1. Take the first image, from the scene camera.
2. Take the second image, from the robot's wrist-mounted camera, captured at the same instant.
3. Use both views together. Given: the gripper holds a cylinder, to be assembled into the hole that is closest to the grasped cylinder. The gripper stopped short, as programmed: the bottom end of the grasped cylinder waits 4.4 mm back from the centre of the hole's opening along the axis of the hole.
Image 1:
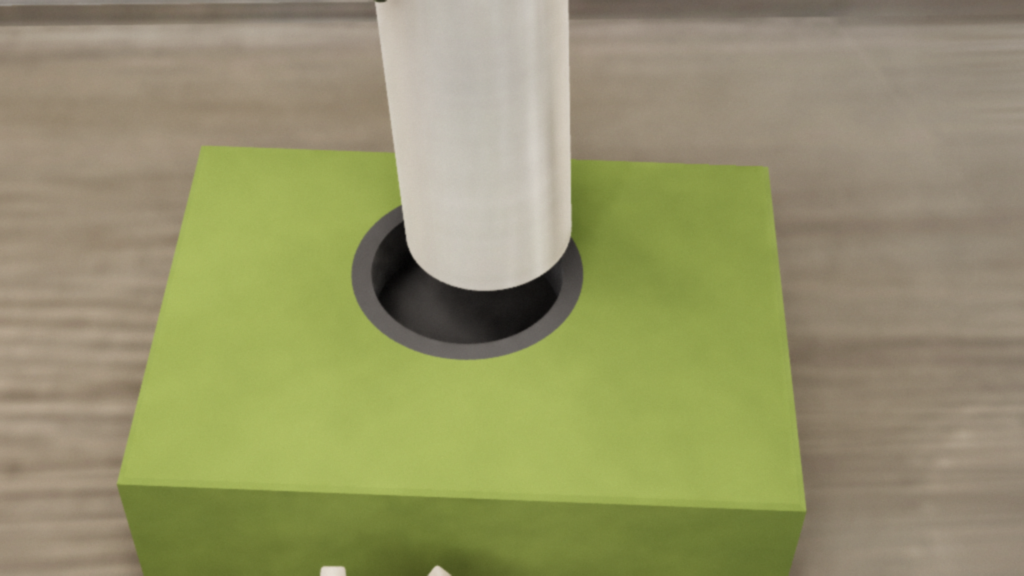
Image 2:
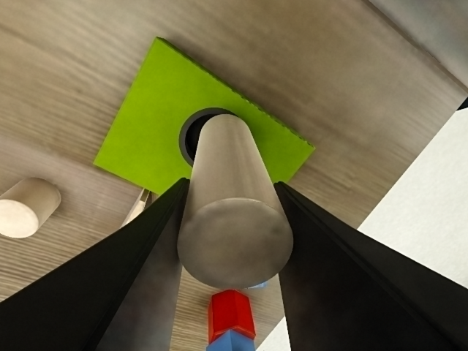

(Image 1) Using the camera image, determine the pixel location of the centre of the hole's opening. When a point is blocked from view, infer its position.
(467, 270)
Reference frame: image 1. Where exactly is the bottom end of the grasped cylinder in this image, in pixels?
(488, 229)
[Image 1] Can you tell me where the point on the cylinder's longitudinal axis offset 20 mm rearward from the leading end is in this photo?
(482, 146)
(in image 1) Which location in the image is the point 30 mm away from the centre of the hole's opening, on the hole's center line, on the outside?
(467, 143)
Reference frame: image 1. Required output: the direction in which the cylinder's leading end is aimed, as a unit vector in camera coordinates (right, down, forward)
[0.04, 0.66, 0.75]
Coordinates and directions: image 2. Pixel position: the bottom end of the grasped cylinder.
(225, 139)
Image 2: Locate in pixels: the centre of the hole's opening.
(214, 142)
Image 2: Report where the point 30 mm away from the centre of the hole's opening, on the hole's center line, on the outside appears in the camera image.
(217, 163)
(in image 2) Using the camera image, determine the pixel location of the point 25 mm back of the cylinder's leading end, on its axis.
(227, 156)
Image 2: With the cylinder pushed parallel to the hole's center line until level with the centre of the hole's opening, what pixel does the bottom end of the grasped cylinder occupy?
(224, 137)
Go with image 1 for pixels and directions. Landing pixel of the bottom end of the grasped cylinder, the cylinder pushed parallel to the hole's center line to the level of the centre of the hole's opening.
(488, 246)
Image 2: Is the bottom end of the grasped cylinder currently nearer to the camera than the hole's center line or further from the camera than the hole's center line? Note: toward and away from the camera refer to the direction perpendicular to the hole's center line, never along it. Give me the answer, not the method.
nearer
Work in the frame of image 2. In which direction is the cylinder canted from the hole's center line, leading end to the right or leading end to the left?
right
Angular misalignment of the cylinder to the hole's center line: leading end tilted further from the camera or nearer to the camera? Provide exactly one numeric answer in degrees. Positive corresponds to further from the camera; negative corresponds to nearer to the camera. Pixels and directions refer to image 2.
2
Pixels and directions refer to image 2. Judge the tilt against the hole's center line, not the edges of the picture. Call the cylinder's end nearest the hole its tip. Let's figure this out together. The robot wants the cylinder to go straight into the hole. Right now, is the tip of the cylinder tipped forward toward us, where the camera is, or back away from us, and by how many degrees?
Back away from us, 2 degrees.
